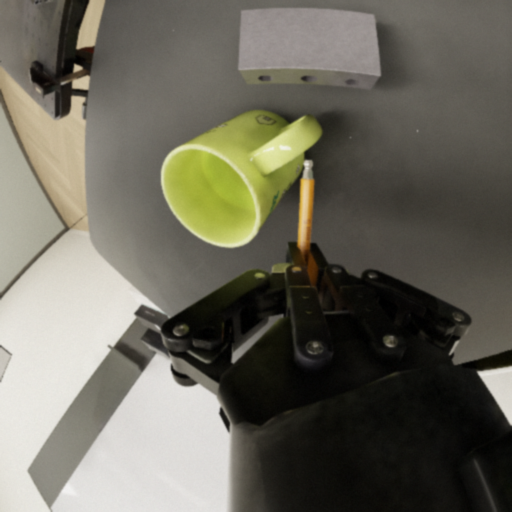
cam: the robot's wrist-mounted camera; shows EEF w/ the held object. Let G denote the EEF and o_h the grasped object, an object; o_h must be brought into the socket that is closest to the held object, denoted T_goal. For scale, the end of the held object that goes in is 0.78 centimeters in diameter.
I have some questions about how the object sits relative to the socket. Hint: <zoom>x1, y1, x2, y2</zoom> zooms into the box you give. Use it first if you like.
<zoom>220, 30, 400, 210</zoom>
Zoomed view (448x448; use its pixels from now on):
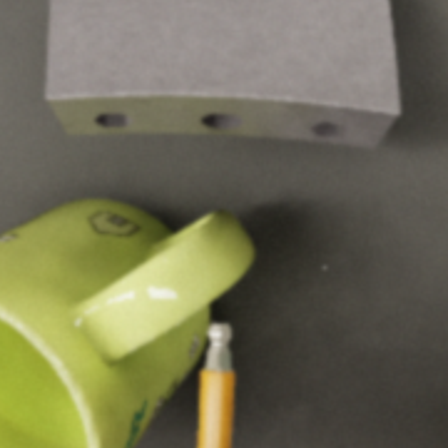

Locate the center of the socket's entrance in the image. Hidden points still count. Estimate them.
(222, 121)

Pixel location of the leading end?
(219, 323)

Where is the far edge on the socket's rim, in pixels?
(222, 129)

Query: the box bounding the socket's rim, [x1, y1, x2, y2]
[201, 113, 243, 129]

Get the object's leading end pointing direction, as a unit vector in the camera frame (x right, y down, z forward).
[0.00, -0.93, -0.37]

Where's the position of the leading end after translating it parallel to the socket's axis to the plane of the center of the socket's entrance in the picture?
(222, 119)

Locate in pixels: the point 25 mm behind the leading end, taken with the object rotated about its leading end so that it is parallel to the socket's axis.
(215, 430)

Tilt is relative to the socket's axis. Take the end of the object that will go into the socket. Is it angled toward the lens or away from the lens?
Toward the lens

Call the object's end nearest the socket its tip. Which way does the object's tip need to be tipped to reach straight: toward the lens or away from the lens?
Away from the lens, by 6°.

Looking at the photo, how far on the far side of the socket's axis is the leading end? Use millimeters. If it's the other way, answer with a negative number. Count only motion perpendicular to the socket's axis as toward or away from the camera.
-1.5

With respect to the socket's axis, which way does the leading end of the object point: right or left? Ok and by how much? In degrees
0 degrees
